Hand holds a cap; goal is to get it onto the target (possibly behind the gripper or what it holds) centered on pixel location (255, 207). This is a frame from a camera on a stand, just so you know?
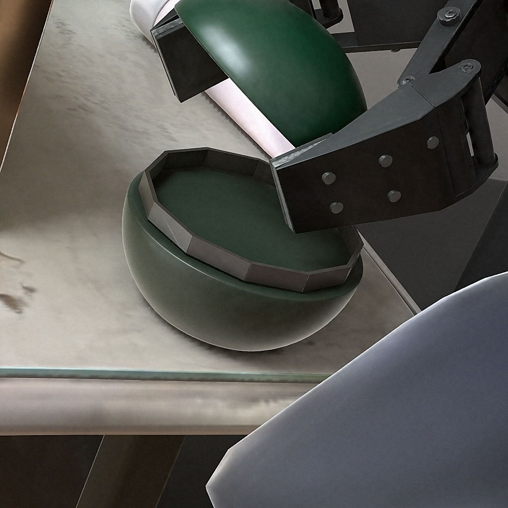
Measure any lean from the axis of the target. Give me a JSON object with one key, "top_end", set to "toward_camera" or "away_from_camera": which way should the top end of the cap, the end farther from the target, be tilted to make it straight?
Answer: {"top_end": "toward_camera"}

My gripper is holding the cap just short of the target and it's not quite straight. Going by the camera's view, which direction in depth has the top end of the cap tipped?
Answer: Away from the camera

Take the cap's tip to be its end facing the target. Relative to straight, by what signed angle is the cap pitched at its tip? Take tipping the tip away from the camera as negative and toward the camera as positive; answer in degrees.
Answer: +17.9°

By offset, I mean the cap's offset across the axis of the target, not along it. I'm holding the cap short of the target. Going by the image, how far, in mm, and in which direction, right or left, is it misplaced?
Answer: 11.1 mm, left

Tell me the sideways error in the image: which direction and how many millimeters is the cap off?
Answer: Left, 11.1 mm

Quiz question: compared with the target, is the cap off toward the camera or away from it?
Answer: Away from it

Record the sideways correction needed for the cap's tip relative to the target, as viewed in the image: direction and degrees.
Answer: Right, 25.5°

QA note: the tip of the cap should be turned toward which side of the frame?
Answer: Right
